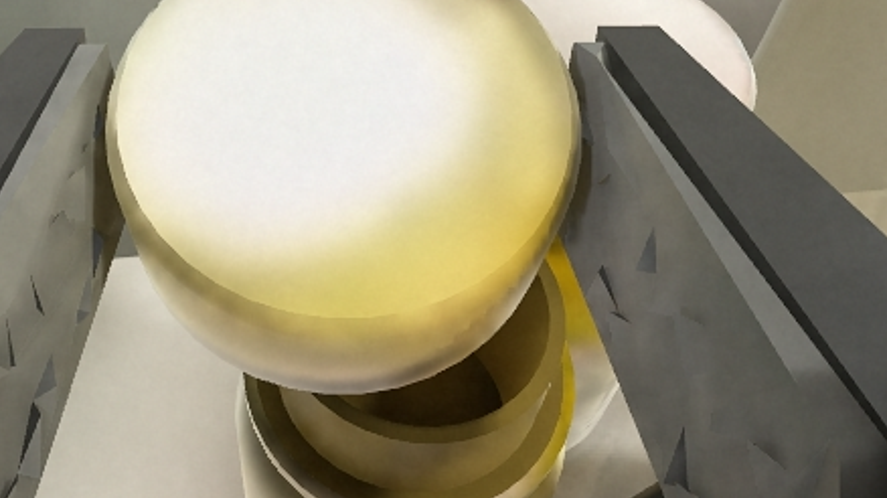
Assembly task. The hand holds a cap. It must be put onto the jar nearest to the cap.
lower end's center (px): (338, 192)
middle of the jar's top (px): (418, 301)
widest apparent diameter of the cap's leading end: 409 px
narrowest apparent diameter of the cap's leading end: 370 px
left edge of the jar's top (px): (273, 282)
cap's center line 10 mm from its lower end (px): (341, 130)
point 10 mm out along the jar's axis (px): (429, 238)
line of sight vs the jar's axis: 31.3 degrees
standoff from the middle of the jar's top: 15.3 mm
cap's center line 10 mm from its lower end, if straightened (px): (342, 106)
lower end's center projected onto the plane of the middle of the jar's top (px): (333, 294)
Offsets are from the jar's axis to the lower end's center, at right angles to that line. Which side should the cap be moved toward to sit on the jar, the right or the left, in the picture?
right
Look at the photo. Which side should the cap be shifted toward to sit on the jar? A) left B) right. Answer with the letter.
B
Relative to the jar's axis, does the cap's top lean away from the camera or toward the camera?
toward
